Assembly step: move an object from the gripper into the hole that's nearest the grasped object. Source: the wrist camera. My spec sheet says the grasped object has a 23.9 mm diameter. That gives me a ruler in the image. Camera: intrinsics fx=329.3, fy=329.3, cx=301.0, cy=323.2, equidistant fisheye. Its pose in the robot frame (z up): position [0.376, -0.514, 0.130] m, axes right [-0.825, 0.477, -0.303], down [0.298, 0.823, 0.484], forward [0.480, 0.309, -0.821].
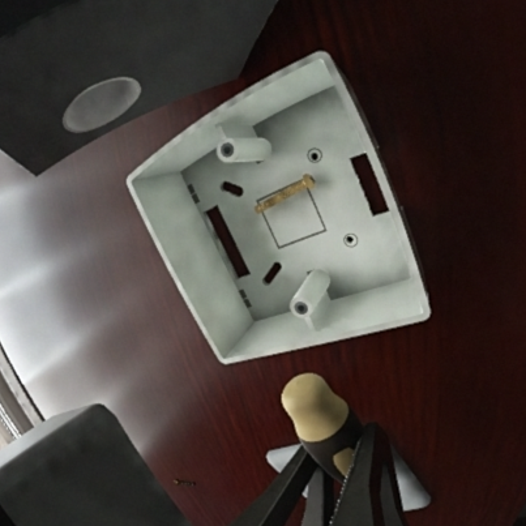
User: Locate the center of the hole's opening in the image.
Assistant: [101, 105]
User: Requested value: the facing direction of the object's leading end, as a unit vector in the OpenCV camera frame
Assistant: [-0.48, -0.79, -0.38]
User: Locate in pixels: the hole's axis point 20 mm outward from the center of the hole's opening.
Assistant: [124, 153]
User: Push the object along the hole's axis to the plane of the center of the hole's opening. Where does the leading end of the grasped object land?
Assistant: [135, 86]
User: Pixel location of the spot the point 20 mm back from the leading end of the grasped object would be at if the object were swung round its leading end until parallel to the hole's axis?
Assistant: [320, 423]
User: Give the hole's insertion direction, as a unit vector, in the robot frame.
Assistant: [-0.04, -1.00, 0.00]
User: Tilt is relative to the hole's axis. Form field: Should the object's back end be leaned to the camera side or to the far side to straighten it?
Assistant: The back end should be leaned 3° to the camera side.
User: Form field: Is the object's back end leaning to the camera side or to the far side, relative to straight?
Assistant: The back end leans 3° to the far side.
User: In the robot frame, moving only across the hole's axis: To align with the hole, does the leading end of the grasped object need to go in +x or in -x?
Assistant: +x
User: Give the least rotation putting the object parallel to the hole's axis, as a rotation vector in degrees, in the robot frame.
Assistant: [5, 0, -1]
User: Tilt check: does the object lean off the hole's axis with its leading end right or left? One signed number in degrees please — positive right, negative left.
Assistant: -4
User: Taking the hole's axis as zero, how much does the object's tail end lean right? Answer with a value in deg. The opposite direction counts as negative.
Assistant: 4
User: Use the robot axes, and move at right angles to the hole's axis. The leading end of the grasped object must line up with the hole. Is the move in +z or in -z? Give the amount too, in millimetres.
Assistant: 6.9 mm +z
